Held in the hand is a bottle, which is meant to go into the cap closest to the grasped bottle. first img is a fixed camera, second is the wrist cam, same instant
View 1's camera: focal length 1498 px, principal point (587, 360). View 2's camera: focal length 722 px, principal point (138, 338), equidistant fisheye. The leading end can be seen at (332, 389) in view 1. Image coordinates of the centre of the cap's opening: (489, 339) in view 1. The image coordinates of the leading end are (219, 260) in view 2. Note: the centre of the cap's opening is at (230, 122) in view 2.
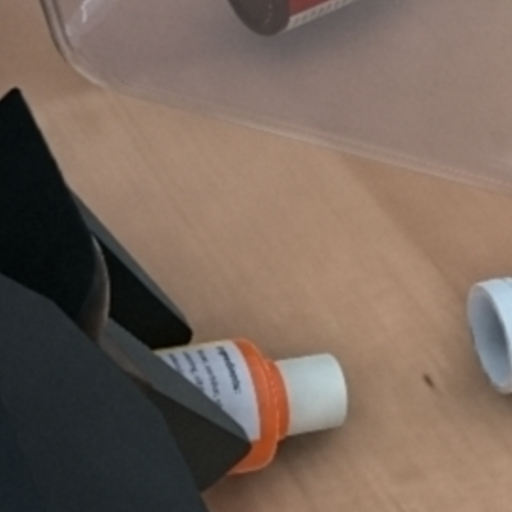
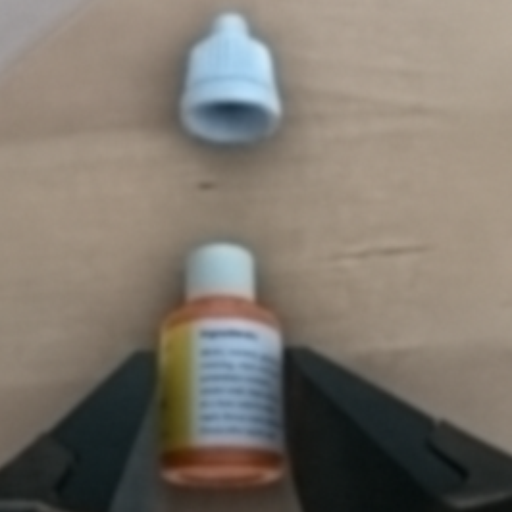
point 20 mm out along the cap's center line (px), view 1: (363, 374)
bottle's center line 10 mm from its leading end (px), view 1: (266, 400)
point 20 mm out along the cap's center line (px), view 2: (230, 230)
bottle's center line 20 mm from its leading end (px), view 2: (221, 374)
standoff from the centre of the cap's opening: 24.2 mm
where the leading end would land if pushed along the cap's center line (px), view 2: (220, 130)
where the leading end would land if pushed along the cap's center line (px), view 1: (484, 347)
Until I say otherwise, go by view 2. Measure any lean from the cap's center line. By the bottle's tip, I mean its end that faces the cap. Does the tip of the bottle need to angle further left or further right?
Further right
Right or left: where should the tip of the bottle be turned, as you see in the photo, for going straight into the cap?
right
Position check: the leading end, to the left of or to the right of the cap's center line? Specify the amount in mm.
1.7 mm left
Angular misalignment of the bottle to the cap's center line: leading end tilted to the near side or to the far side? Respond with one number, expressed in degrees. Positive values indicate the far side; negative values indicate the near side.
10
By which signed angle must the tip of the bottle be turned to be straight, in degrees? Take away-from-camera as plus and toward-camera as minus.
-10°
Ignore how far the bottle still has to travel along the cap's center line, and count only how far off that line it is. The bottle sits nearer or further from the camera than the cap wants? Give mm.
Further, 3.2 mm.
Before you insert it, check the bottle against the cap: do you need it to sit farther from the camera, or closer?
Closer
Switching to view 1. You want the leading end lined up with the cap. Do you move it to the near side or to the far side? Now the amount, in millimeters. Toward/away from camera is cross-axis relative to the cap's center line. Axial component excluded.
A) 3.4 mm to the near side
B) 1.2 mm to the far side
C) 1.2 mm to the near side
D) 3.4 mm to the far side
A
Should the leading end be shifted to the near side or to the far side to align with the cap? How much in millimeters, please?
3.4 mm to the near side
